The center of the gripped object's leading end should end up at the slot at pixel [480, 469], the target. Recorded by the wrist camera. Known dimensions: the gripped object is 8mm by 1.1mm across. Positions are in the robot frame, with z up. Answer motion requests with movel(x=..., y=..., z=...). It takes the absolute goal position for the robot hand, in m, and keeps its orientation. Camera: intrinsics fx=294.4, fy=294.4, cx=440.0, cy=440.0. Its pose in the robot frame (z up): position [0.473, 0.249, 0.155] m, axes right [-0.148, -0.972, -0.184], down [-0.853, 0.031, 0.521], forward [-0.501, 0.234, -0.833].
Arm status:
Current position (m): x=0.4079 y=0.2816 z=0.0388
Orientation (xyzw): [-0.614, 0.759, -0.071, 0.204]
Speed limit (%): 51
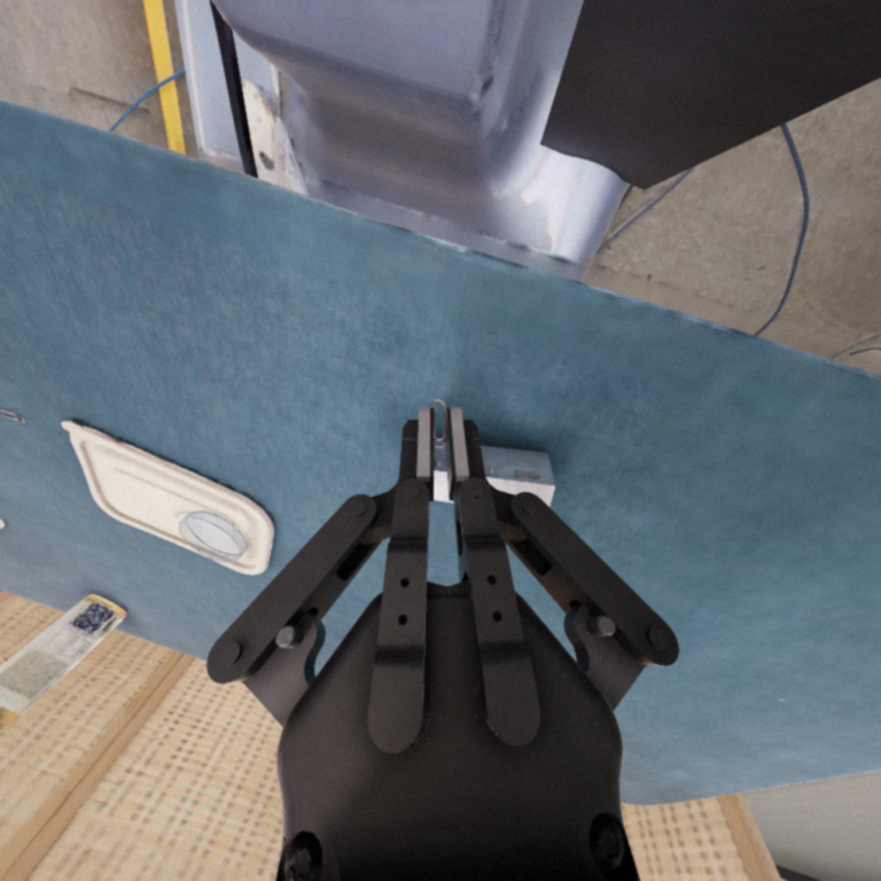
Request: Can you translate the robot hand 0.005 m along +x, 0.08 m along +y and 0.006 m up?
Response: movel(x=0.4129, y=0.3616, z=0.0448)
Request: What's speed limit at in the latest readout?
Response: 51%
